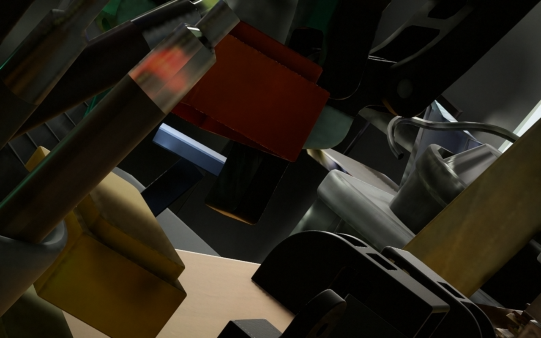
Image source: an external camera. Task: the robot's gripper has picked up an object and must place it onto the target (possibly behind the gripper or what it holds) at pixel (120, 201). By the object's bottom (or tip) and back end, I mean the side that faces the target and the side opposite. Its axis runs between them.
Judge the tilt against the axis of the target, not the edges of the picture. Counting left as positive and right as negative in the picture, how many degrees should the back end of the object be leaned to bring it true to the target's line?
-8.6°
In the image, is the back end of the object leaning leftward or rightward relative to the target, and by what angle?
Leftward, 8.6°
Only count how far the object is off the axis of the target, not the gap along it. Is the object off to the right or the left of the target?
It's off to the right.
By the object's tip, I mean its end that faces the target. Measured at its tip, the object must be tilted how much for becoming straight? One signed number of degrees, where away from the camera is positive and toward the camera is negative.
+9.7°
